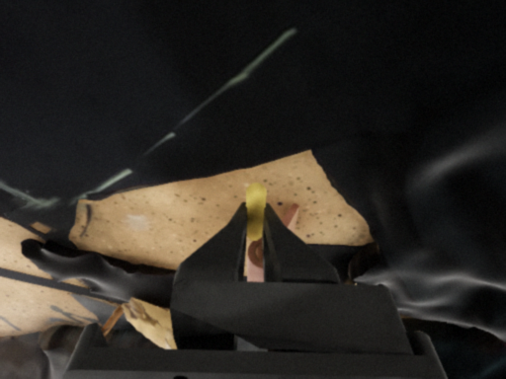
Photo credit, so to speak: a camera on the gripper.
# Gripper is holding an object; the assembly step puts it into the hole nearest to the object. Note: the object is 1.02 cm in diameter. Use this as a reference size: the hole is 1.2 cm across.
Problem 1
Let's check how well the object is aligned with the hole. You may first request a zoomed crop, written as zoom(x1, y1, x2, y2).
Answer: zoom(190, 180, 300, 290)
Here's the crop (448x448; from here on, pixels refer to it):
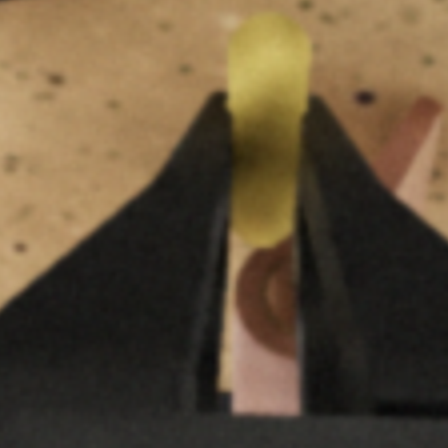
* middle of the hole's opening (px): (309, 294)
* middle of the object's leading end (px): (261, 230)
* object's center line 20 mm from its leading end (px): (265, 135)
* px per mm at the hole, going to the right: 6.9
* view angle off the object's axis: 39°
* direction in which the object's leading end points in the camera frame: [-0.03, 0.73, 0.68]
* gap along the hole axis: 9 mm
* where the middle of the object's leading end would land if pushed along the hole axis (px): (260, 264)
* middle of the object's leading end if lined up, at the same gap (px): (312, 261)

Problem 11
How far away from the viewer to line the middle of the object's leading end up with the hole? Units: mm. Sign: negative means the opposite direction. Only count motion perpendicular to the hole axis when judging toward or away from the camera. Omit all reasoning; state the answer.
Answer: -4

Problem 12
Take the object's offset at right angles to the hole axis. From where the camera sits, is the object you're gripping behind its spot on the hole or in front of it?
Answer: Behind

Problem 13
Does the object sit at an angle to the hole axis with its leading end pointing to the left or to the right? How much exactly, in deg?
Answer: 0°

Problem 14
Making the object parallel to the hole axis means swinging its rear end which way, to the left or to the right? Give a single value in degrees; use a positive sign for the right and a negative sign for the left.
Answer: 0

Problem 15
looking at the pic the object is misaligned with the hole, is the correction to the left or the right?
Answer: to the right

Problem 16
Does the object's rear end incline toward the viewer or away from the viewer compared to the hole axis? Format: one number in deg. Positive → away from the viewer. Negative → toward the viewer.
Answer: 6

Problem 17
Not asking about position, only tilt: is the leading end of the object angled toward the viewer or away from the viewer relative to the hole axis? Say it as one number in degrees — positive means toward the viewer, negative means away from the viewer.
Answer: 6
